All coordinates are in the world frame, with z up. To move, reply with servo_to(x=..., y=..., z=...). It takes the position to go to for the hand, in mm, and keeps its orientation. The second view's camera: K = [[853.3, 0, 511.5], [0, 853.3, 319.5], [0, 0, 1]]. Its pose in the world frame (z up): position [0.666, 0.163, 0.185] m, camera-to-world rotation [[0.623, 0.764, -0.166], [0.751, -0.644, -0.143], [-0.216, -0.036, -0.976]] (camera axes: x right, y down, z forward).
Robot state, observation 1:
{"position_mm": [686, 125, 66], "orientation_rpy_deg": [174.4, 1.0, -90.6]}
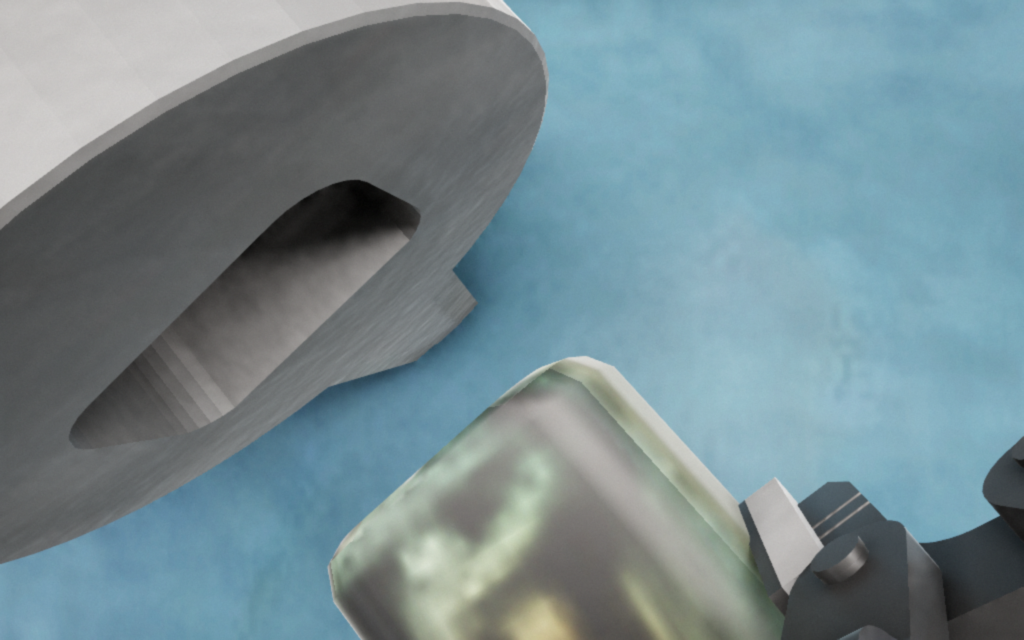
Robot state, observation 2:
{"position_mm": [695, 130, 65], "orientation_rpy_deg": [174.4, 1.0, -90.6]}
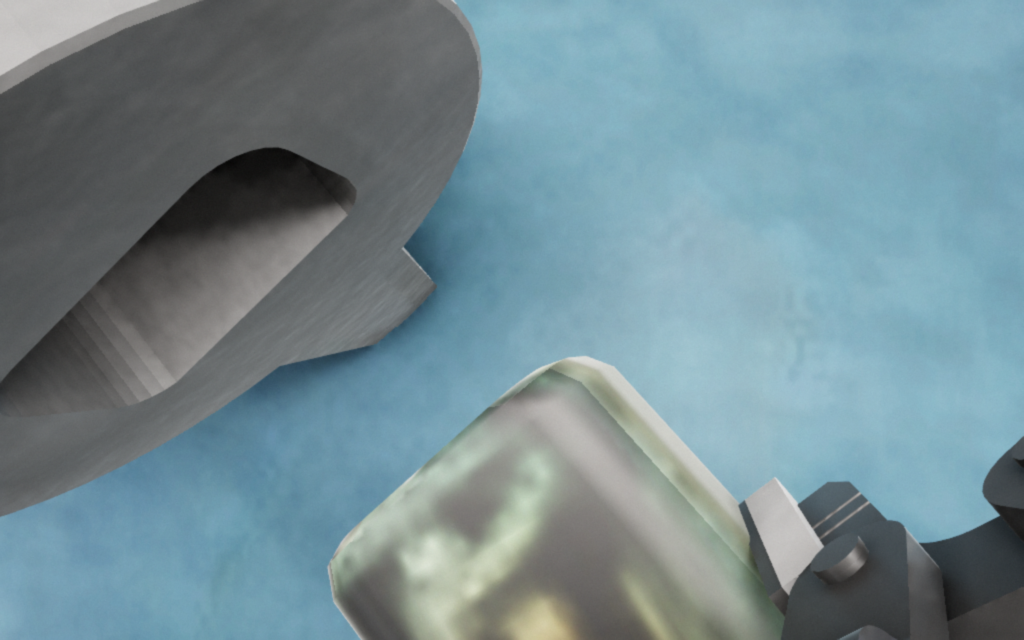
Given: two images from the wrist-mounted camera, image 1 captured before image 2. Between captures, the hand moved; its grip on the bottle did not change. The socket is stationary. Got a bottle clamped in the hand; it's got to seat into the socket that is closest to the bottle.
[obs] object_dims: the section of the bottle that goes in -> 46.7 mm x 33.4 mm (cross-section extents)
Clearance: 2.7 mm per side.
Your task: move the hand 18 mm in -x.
servo_to(x=677, y=130, z=65)
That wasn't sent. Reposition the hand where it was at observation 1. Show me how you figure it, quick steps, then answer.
Now at [695, 130, 65]
Move by [-9, -5, 1]
x: 695 - 9 = 686
y: 130 - 5 = 125
z: 65 + 1 = 66
Answer: servo_to(x=686, y=125, z=66)
